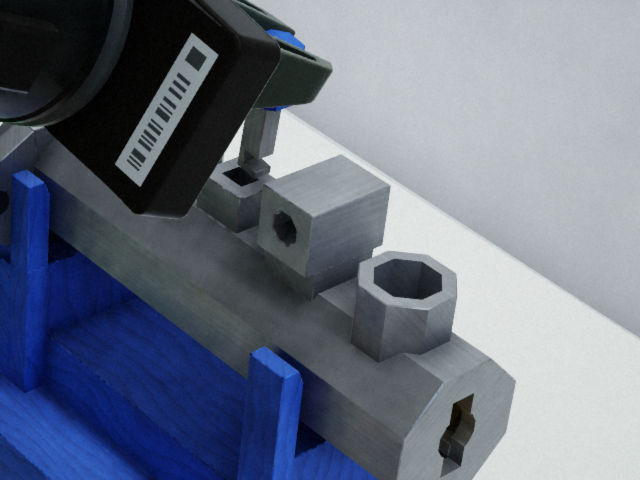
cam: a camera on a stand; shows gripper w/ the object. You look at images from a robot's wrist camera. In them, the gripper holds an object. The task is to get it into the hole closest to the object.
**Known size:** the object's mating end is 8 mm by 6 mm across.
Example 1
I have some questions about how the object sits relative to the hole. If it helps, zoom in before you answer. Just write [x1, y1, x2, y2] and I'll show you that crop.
[150, 60, 310, 220]
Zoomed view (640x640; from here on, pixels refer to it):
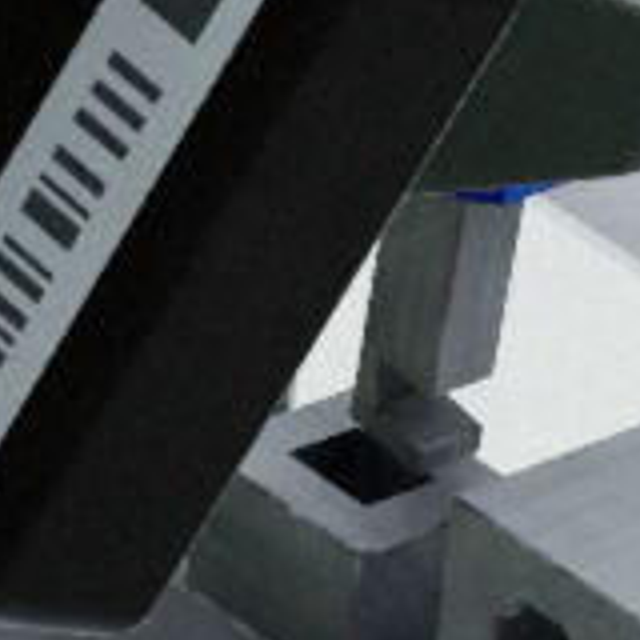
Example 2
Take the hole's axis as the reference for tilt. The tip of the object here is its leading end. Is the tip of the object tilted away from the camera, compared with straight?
Yes
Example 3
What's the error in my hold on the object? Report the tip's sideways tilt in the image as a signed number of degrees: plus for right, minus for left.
-3.5°
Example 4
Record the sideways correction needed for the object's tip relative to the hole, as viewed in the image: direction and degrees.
Right, 3.5°
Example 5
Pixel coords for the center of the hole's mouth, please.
(361, 466)
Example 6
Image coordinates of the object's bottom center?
(413, 435)
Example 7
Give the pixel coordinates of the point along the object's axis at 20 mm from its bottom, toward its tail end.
(453, 208)
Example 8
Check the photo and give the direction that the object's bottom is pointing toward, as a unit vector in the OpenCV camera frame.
[-0.16, 0.76, 0.63]
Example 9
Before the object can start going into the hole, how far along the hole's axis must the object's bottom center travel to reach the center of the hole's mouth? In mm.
3.1 mm
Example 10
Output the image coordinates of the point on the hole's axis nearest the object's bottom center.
(365, 429)
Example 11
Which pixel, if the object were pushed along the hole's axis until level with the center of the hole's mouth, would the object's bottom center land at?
(410, 472)
